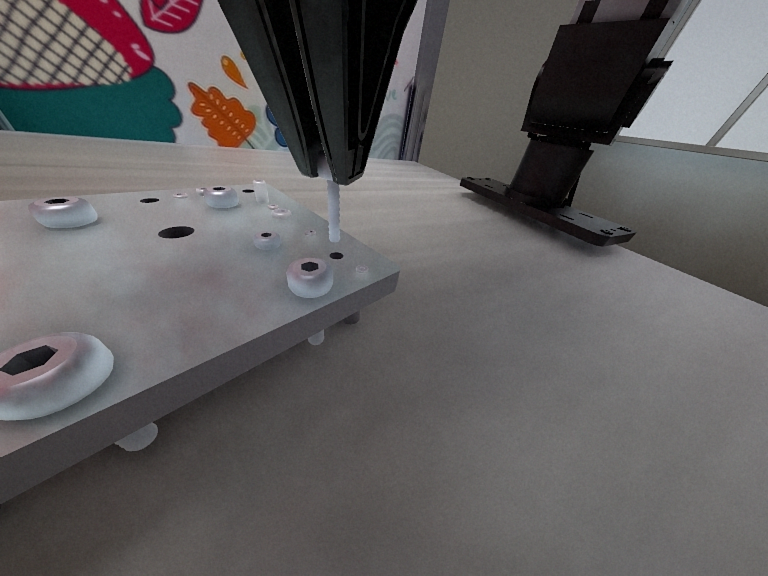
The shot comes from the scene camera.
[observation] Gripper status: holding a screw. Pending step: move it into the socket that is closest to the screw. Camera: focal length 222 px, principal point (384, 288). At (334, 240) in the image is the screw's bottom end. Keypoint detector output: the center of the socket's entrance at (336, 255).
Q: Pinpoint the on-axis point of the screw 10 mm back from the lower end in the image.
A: (333, 210)
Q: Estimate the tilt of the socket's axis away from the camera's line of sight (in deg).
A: 59
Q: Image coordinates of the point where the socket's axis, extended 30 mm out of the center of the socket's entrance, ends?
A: (336, 161)
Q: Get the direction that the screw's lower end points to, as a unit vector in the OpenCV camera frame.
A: [-0.11, 0.79, 0.60]
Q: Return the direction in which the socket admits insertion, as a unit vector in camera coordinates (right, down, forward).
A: [-0.13, 0.78, 0.61]
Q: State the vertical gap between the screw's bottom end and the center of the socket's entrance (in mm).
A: 7.1
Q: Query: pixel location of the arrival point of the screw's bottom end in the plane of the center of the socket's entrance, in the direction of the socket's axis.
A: (334, 258)
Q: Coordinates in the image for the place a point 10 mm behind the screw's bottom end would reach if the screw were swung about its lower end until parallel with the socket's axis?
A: (334, 210)
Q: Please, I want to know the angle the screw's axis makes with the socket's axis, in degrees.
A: 1
